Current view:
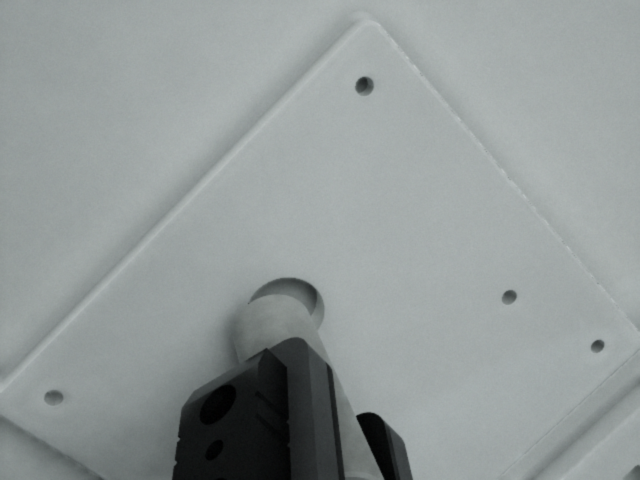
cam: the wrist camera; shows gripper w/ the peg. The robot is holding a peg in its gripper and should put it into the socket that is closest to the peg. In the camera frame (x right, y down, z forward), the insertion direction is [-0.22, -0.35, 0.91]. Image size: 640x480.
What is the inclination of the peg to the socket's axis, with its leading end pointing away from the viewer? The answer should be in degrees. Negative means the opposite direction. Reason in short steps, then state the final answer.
Leading end at (271, 327)
10 mm back along its center line: (281, 356)
If it were straight, that would be at (280, 352)
The difference has a component of 4.5 px away from the viewer
At about 4.54 px/mm, that's 4.5 / 4.54 = 1.0 mm
Its tail end leans asin(1.0 / 10) = 6° that way, so its leading end points toward the viewer
Final answer: -6

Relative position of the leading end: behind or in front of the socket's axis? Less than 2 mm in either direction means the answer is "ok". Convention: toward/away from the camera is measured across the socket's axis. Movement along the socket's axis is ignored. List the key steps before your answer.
Leading end at (271, 327), socket at (285, 314)
Gap along the axis ≈ 8.9 mm
Pushed straight in, it lands at (265, 308)
Its miss has a component of 13.2 px toward the viewer
Scale that way ≈ 4.11 px/mm
Offset = 13.2 / 4.11 = 3.2 mm
Final answer: In front

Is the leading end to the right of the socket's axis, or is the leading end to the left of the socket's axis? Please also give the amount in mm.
3.6 mm left
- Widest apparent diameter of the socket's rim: 80 px
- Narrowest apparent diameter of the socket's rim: 69 px
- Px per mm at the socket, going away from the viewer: 4.1
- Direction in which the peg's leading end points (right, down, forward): [-0.25, -0.43, 0.87]
